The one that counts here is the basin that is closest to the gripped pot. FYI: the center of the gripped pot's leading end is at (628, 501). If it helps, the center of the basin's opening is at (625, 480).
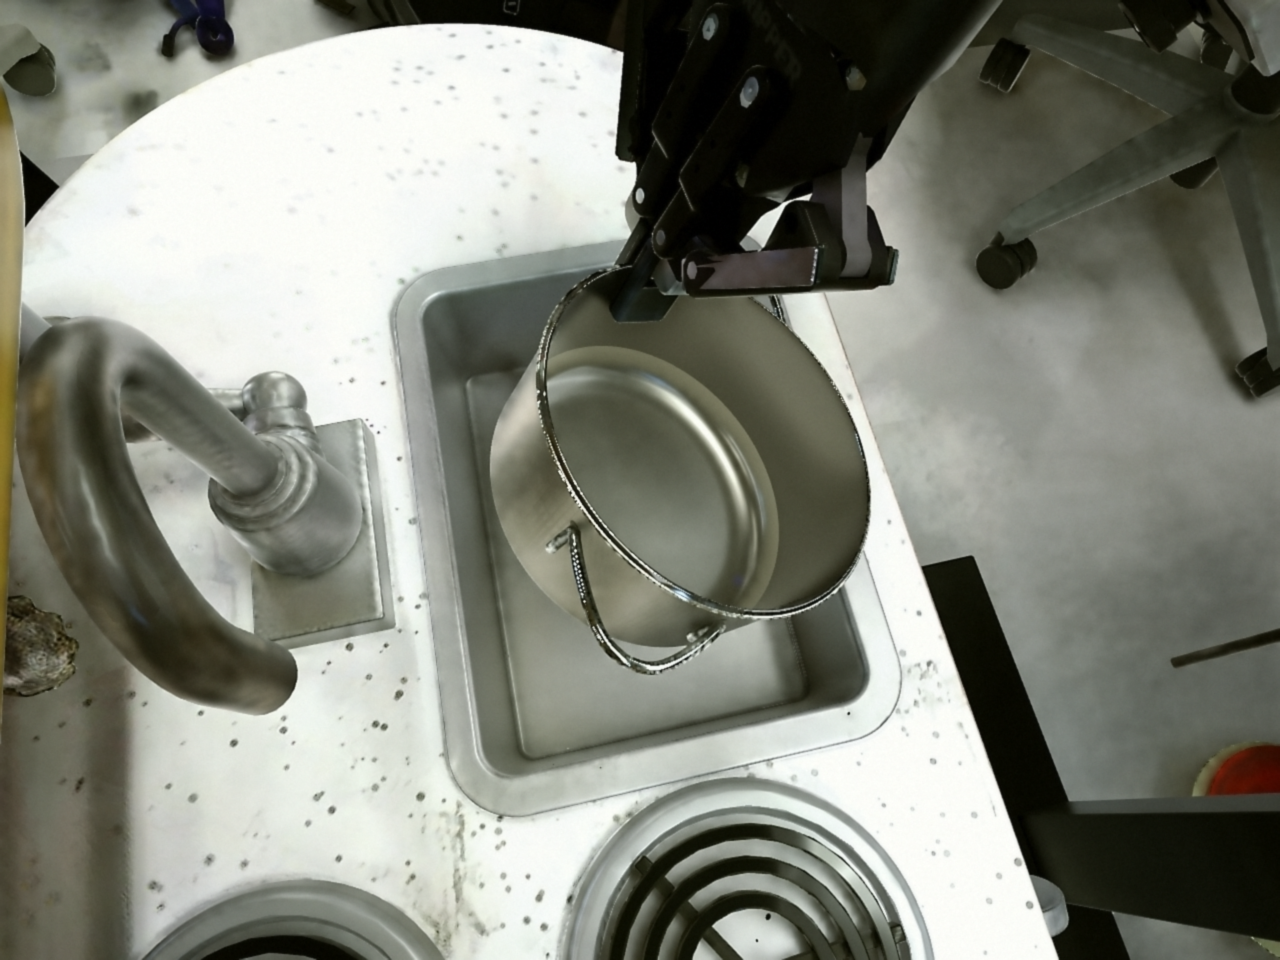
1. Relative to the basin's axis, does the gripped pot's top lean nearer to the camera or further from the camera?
further

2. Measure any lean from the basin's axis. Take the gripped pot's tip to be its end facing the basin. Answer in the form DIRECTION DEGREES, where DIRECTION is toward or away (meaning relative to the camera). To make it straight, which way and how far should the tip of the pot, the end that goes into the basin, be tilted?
away 8

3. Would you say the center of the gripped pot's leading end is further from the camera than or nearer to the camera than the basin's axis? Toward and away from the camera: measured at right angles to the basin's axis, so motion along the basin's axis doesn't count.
nearer

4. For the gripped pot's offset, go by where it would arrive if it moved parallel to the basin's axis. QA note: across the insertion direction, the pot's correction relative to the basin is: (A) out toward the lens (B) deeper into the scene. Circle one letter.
B

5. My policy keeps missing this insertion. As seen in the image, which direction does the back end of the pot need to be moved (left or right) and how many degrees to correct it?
Left, 28 degrees

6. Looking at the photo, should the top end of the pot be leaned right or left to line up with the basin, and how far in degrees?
Left, 28°
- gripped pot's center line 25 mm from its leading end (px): (662, 473)
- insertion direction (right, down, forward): [-0.03, 0.37, 0.93]
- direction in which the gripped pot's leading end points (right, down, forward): [-0.50, 0.42, 0.76]
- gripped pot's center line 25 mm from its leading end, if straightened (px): (630, 476)
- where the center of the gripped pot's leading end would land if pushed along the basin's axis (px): (626, 538)
